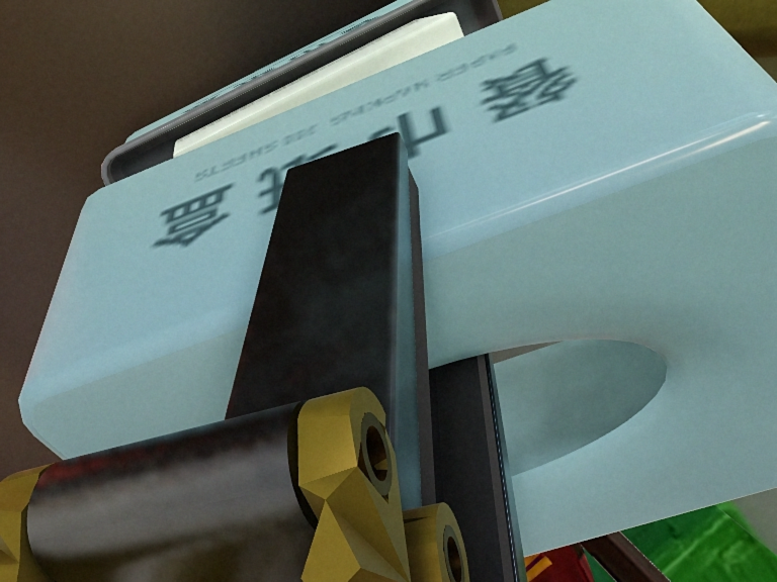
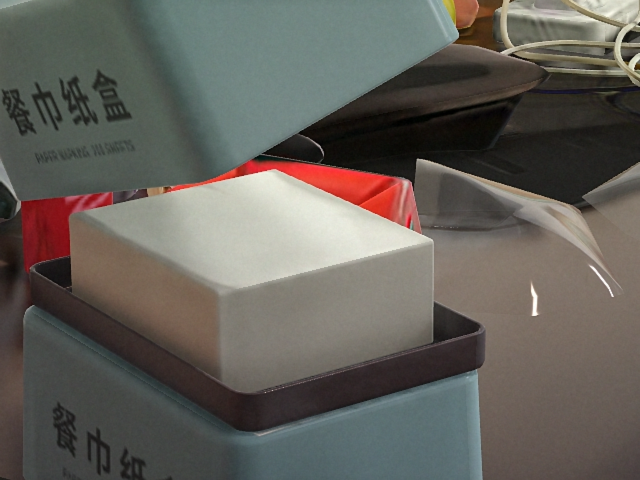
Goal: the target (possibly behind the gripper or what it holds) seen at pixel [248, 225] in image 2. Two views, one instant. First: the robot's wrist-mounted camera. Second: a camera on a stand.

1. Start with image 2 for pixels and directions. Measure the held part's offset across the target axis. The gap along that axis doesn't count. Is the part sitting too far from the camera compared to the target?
No

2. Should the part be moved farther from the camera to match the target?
Yes

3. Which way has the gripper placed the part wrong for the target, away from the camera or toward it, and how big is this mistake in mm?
Toward the camera, 3.9 mm.

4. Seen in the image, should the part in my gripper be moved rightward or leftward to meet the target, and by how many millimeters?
Rightward, 6.1 mm

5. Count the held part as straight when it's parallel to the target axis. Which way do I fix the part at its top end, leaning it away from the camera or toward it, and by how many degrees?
Toward the camera, 7°

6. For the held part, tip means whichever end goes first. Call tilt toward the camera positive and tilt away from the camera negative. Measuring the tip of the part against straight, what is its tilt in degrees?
+7°

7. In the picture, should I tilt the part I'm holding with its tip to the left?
Yes

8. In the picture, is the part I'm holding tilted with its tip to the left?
No

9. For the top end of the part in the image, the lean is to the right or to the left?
left
